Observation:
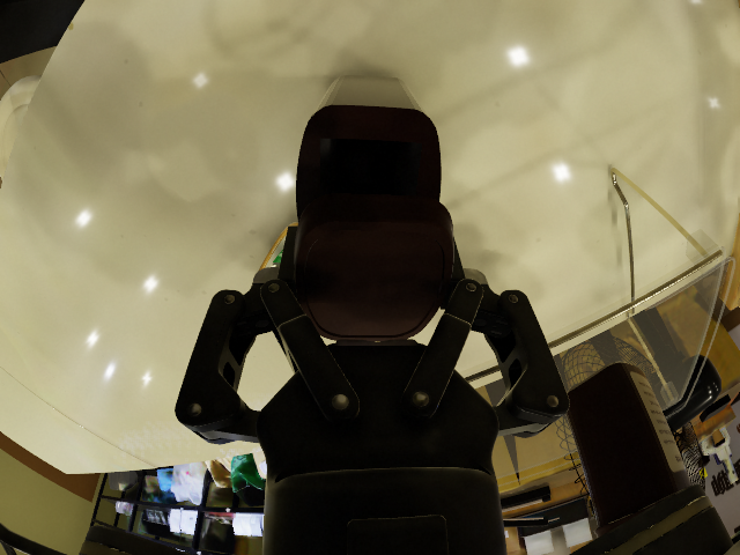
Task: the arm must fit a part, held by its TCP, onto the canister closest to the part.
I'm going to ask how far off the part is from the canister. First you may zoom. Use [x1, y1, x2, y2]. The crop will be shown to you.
[160, 40, 560, 440]
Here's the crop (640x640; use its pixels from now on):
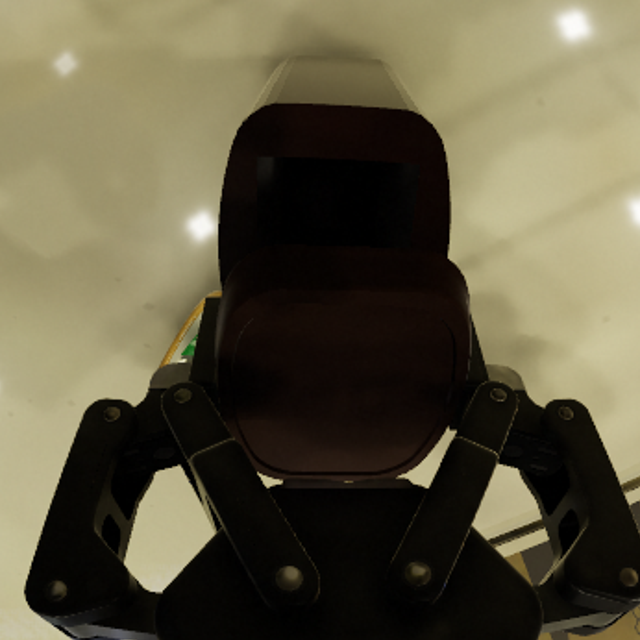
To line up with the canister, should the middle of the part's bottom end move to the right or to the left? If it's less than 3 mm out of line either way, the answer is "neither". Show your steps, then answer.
Leading end at (339, 373), canister at (332, 265)
Gap along the axis ≈ 13.1 mm
Pushed straight on, it lands at (338, 346)
Its miss has a component of 4.9 px to the right
Scale that way ≈ 3.37 px/mm
Offset = 4.9 / 3.37 = 1.5 mm
Final answer: neither
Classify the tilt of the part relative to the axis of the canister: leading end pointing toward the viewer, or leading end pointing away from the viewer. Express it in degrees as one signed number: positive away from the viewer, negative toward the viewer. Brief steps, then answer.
Leading end at (339, 373)
10 mm back along its center line: (340, 401)
If it were straight, that would be at (339, 396)
The difference has a component of 6.2 px away from the viewer
At about 2.63 px/mm, that's 6.2 / 2.63 = 2.4 mm
Its back end leans asin(2.4 / 10) = 14° that way, so its leading end points toward the viewer
Final answer: -14
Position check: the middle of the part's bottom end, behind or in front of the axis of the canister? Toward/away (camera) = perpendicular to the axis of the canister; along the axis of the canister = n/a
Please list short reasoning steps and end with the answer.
Leading end at (339, 373), canister at (332, 265)
Gap along the axis ≈ 13.1 mm
Pushed straight on, it lands at (338, 346)
Its miss has a component of 81.3 px away from the viewer
Scale that way ≈ 2.82 px/mm
Offset = 81.3 / 2.82 = 28.8 mm
Final answer: Behind
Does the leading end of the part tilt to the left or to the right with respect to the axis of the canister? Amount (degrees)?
1° left
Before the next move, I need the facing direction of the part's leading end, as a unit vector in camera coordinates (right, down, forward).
[-0.03, -0.81, 0.59]
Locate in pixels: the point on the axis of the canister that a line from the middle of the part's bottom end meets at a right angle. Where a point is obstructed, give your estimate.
(332, 289)
